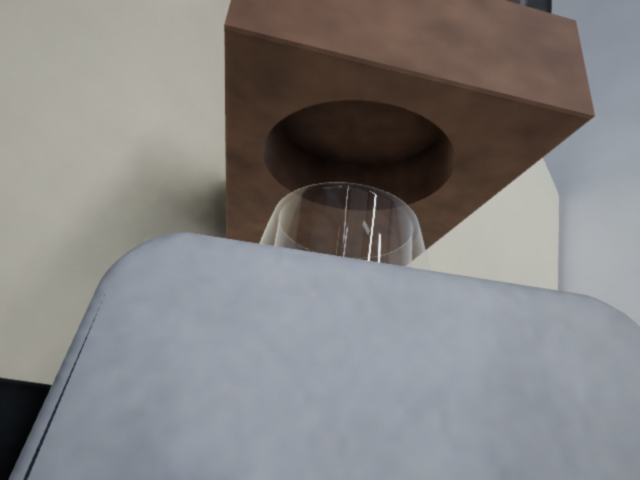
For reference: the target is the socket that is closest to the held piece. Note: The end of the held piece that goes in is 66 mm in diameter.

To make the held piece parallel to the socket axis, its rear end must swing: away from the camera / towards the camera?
Away
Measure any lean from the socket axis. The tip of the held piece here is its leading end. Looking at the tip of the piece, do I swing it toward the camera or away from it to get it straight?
Toward
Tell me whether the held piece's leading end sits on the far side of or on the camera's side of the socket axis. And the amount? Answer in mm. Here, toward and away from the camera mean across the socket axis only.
20.8 mm to the far side
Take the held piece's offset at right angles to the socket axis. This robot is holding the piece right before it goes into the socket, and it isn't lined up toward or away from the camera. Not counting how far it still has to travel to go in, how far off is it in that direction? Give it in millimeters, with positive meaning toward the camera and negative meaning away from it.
-20.8 mm
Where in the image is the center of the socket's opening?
(356,166)
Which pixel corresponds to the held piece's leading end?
(345,225)
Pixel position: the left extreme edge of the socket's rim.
(264,160)
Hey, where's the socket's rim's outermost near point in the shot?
(363,100)
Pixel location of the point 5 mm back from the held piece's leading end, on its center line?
(344,236)
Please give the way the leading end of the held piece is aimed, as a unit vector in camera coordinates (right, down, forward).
[0.12, -0.86, 0.49]
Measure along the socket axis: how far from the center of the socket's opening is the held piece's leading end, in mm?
14.6 mm
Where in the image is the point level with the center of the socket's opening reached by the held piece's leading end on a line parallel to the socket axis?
(347,194)
